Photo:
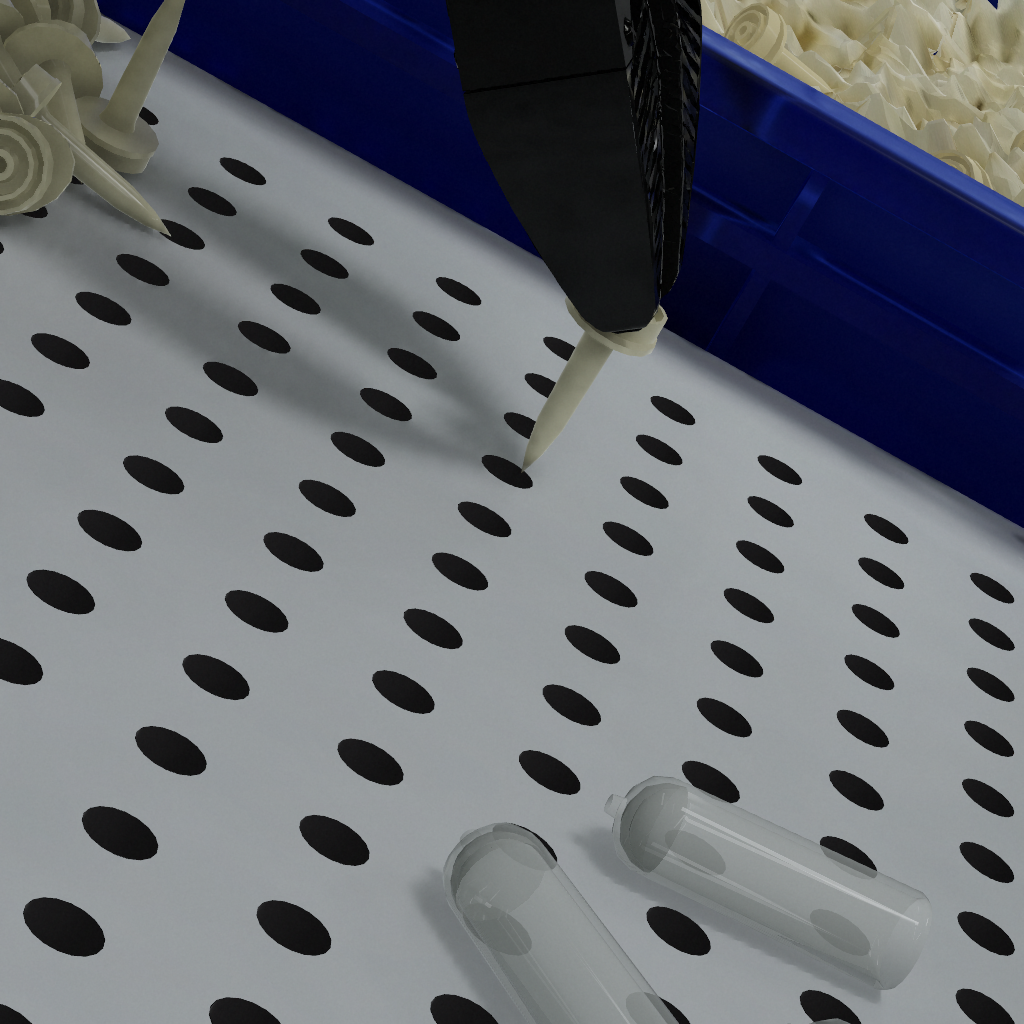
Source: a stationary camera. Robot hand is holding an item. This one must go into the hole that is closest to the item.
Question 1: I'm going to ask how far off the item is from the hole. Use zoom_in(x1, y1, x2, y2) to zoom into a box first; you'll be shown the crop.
zoom_in(420, 380, 650, 610)
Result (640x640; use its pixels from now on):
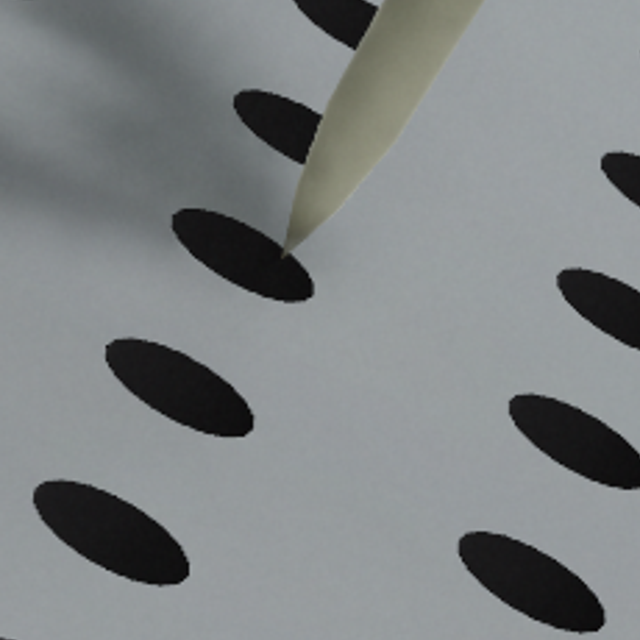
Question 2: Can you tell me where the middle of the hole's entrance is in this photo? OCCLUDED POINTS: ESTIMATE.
x=242, y=255
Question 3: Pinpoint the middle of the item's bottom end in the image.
x=281, y=259
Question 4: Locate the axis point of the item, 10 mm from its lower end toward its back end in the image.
x=355, y=132
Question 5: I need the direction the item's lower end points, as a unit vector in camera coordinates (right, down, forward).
[-0.47, 0.80, 0.38]
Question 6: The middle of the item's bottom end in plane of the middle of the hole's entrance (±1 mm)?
Yes
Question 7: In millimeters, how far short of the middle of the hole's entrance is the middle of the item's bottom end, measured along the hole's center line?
0.4 mm
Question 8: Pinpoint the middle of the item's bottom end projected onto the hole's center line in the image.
x=245, y=250
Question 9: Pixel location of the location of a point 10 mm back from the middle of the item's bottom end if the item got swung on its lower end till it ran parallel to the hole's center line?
x=354, y=131
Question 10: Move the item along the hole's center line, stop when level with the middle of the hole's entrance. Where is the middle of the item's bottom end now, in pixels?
x=278, y=264
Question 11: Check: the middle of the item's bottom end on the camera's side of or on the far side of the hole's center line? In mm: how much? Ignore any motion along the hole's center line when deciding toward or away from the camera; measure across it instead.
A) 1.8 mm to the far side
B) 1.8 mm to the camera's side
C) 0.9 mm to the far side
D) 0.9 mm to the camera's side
A
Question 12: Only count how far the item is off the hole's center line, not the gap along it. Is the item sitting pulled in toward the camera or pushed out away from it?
Pushed out away from the camera, 1.8 mm.
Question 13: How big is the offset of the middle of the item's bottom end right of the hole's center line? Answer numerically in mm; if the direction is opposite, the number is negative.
2.3
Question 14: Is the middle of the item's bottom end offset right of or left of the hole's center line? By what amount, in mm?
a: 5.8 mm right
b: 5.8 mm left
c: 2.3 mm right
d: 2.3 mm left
c
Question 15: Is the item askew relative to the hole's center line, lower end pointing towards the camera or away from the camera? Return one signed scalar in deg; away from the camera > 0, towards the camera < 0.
1
